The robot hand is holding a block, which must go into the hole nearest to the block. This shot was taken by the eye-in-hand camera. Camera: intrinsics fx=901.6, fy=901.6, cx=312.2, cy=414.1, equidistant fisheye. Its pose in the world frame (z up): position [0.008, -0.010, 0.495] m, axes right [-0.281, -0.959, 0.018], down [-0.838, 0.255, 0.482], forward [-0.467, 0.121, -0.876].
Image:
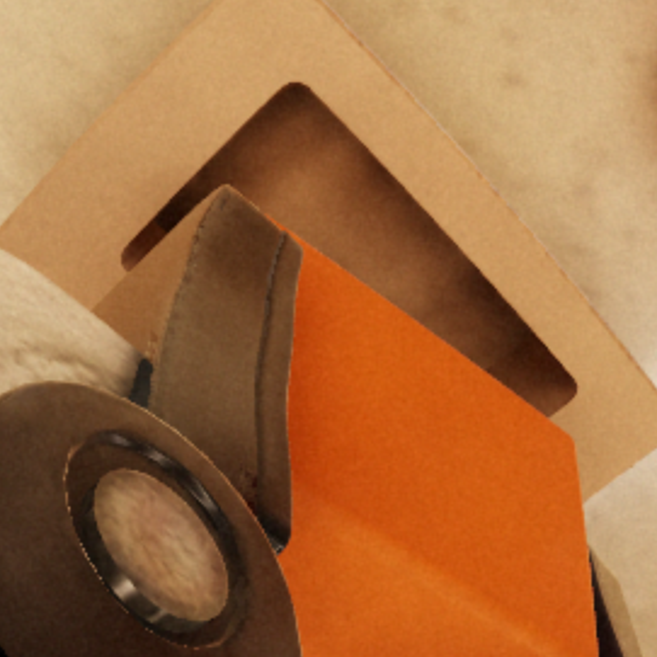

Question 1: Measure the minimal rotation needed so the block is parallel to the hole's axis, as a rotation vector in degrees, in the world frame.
[9, 5, 0]

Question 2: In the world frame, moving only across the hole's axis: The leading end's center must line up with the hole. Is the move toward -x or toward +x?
+x

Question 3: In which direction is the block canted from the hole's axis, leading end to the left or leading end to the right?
right

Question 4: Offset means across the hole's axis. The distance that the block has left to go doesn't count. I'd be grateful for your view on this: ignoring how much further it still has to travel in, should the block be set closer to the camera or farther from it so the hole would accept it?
closer

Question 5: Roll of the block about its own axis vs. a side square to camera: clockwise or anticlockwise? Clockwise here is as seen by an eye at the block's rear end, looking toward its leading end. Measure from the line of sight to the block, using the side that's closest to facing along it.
clockwise

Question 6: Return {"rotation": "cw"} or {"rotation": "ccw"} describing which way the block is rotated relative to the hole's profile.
{"rotation": "ccw"}

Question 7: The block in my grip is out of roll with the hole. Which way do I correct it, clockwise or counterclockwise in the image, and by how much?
Clockwise, by 10°.

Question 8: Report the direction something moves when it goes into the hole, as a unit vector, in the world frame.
[0.00, 0.00, -1.00]

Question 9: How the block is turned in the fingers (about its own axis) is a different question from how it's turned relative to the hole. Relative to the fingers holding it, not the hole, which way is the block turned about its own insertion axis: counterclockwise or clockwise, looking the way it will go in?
Counterclockwise

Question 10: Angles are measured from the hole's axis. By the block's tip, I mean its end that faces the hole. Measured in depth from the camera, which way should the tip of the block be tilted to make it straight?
Away from the camera
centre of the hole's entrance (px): x=358, y=324
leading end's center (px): x=362, y=393
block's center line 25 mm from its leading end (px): x=336, y=596
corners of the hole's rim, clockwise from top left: x=109, y=256, x=296, y=74, x=583, y=390, x=406, y=526
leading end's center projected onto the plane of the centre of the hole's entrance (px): x=359, y=374
